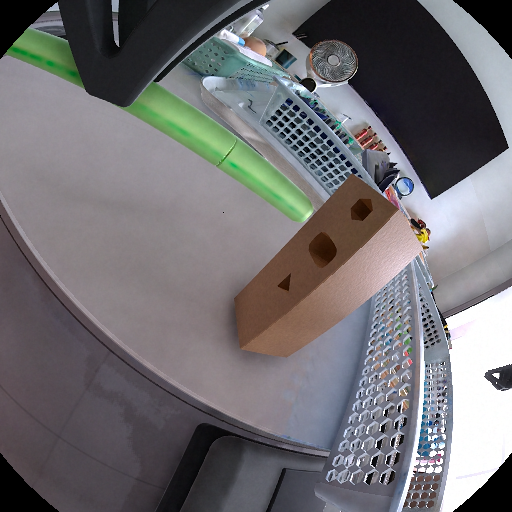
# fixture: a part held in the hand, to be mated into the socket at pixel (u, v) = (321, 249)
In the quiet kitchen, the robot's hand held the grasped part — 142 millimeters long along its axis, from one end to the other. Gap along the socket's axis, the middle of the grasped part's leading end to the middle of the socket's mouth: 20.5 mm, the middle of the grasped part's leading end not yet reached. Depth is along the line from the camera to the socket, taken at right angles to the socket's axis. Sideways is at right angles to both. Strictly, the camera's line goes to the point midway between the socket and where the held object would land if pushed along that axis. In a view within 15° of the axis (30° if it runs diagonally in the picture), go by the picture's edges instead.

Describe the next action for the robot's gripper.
Tilt the part's tail end 3° toward the bottom of the picture and 3° to the far side, pivoting on its leading end. Shift the part 8.7 mm toward the bottom of the picture and 0.9 mm to the far side. Then guide it straight in.

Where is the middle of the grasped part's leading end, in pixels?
[303, 210]

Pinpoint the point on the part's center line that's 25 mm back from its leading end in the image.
[254, 171]

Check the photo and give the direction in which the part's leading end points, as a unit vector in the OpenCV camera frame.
[0.74, 0.41, 0.54]

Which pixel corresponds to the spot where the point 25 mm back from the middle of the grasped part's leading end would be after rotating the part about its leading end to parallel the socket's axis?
[251, 173]

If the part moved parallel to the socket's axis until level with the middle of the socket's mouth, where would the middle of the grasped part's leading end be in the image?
[334, 234]

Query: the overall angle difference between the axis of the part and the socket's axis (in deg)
4
